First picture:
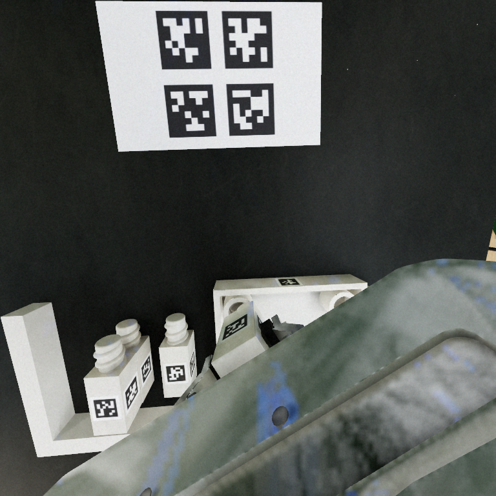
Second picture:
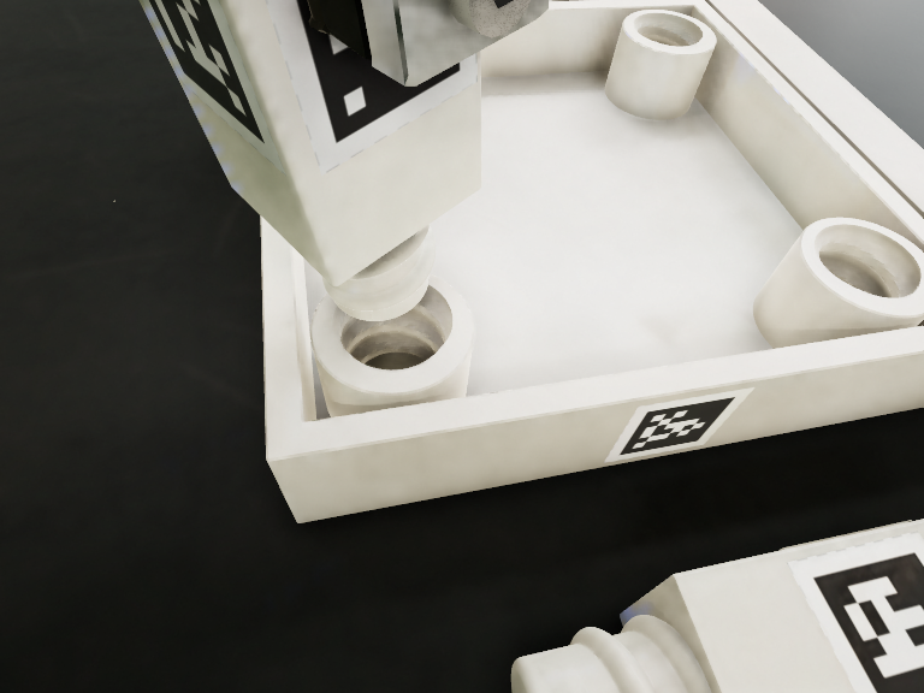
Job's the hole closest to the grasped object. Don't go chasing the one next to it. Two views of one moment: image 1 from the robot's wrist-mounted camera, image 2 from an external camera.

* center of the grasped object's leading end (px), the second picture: x=380, y=283
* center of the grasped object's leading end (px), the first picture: x=247, y=311
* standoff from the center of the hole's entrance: 3 mm
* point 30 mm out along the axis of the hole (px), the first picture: x=240, y=329
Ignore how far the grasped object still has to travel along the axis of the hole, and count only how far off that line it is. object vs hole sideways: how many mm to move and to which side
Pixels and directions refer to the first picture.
8 mm, left
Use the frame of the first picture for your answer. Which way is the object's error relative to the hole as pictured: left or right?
Right
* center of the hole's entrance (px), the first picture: x=239, y=312
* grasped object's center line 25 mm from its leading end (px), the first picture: x=247, y=322
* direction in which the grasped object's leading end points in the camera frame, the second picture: [0.04, 0.52, 0.85]
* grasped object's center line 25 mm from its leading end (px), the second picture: x=356, y=190
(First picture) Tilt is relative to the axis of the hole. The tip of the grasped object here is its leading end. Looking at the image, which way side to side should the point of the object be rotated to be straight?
Left
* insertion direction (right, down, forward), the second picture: [-0.07, 0.59, 0.80]
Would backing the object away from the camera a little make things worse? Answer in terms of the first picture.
No
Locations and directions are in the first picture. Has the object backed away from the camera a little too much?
No
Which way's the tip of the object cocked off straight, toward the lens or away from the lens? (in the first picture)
Away
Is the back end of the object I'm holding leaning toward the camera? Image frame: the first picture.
Yes.
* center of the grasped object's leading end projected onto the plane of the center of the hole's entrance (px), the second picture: x=381, y=292
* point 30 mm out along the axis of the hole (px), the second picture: x=388, y=200
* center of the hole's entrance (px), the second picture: x=394, y=320
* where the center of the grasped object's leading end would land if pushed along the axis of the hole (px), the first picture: x=247, y=310
